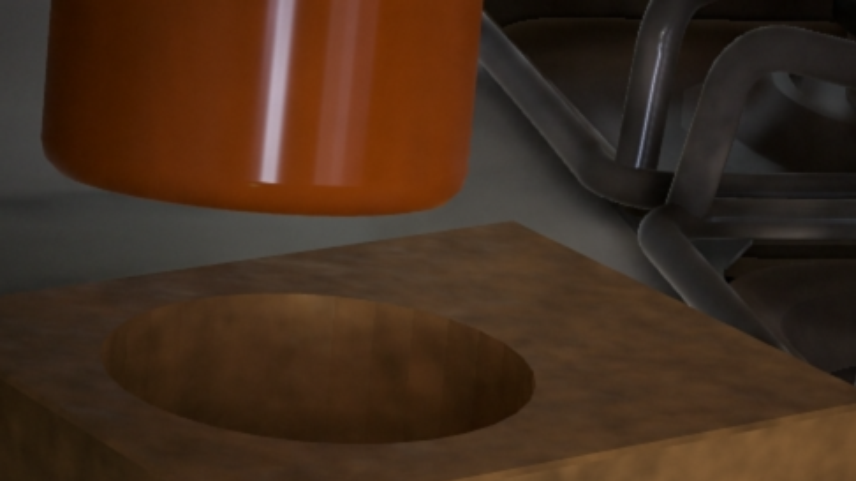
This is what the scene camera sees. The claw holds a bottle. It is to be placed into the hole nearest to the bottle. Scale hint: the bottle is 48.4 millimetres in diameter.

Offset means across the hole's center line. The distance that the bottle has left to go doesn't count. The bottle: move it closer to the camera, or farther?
Farther
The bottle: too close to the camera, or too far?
Too close
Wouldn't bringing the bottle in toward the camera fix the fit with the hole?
No
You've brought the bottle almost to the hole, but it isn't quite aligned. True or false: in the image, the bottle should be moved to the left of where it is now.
False
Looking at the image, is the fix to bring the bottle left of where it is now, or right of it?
The fix is to bring it right.
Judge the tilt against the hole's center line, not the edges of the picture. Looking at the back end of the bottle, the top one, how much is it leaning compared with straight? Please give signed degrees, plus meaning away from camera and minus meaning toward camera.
+10°
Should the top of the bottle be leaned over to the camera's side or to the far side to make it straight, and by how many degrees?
To the camera's side, 10 degrees.
